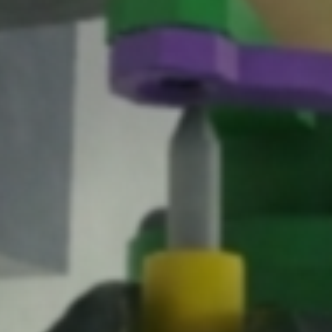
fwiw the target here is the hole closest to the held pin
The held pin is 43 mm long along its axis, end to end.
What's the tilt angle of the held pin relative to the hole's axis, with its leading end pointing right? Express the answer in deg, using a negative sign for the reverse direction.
0
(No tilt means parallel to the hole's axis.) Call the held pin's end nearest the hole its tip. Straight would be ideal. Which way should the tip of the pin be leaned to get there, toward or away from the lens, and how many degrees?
Toward the lens, 5°
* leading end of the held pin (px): (194, 106)
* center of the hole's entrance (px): (175, 89)
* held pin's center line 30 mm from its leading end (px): (193, 319)
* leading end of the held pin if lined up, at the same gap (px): (174, 105)
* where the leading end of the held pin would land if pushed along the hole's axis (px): (194, 91)
